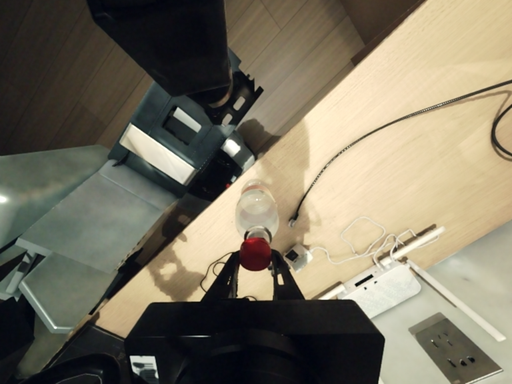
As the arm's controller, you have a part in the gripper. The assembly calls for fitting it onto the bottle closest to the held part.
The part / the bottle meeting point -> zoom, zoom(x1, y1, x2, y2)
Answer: zoom(210, 200, 310, 300)
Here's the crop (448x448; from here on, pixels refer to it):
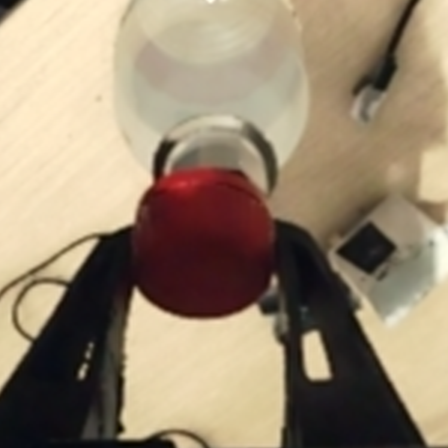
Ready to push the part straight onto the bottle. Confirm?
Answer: Not yet. Tilt the part's tail end 13° toward the viewer, pivoting on its leading end. Move the part 3.3 mm to the right and 4.8 mm away from the viewer. Then guide it straight on.
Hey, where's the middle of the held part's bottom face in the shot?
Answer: [202, 215]
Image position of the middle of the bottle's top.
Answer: [216, 211]
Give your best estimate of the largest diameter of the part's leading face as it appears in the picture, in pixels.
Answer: 135
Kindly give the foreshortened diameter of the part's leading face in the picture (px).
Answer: 90
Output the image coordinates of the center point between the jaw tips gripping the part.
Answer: [204, 245]
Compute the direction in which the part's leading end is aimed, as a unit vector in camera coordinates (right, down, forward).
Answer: [-0.01, -0.52, 0.85]
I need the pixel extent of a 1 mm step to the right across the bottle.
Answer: 4.2
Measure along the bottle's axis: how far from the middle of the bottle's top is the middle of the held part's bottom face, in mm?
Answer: 7.3 mm
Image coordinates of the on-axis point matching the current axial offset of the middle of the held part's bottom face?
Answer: [217, 232]
